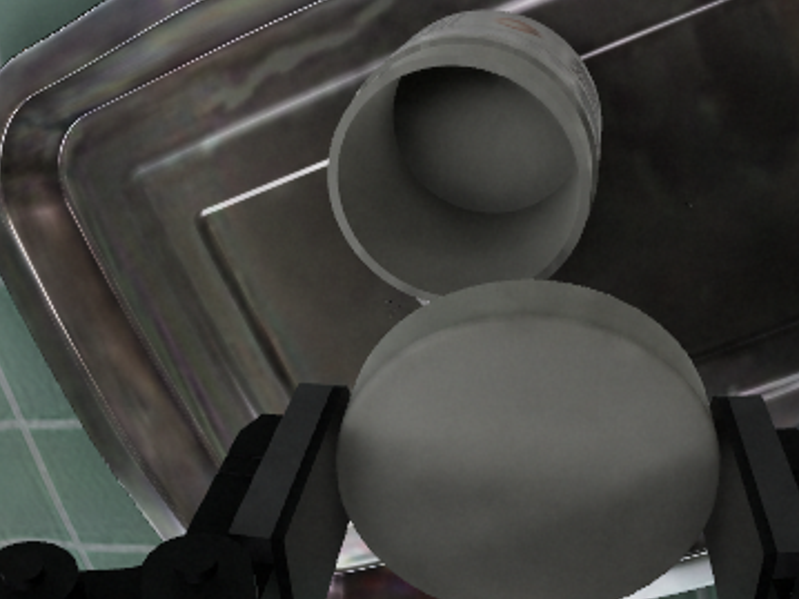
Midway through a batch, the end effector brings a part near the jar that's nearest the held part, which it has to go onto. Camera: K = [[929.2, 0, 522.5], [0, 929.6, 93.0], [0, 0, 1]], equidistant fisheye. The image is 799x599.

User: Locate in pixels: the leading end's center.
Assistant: (529, 440)
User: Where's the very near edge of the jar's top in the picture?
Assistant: (489, 58)
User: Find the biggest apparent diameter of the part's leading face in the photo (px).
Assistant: 361 px
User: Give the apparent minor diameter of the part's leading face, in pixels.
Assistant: 291 px
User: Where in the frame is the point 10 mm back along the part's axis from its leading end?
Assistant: (527, 481)
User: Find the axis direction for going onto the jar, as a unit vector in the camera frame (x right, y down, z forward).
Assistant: [0.09, -0.23, 0.97]
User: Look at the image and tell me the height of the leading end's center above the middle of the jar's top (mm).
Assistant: 35 mm
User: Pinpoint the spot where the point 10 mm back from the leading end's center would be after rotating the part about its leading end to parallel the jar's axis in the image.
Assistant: (522, 481)
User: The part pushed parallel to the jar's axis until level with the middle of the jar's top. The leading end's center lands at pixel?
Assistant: (546, 331)
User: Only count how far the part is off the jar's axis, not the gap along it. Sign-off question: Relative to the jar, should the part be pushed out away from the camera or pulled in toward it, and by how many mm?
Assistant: In toward the camera, 22 mm
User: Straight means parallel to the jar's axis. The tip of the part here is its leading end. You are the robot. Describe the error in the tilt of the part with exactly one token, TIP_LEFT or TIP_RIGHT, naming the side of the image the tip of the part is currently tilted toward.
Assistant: TIP_LEFT
